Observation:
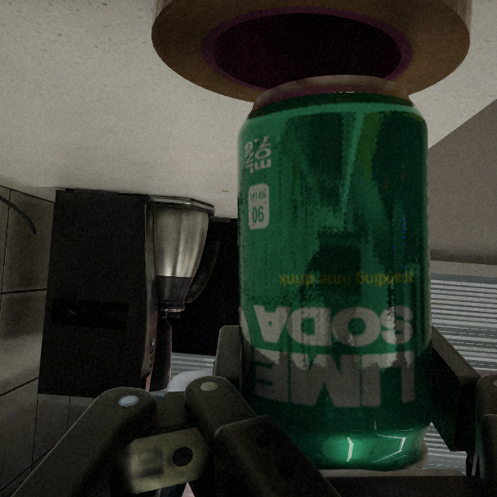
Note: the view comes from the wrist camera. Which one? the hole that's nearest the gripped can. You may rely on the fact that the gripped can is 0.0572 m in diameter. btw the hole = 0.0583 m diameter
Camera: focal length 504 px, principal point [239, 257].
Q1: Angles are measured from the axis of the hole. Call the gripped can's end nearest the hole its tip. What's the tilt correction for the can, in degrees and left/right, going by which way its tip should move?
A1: 5° right
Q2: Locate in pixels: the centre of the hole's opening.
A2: [304, 60]
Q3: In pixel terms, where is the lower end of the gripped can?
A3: [328, 103]
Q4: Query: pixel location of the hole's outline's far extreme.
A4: [303, 93]
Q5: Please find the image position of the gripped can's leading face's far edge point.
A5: [325, 124]
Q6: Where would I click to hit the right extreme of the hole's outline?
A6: [399, 63]
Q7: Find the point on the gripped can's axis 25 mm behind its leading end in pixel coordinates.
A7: [329, 183]
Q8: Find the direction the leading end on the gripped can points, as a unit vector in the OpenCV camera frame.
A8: [-0.01, -1.00, 0.02]
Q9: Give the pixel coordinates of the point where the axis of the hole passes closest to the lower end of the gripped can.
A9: [300, 102]
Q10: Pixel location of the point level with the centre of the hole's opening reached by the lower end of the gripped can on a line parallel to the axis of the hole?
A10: [331, 60]
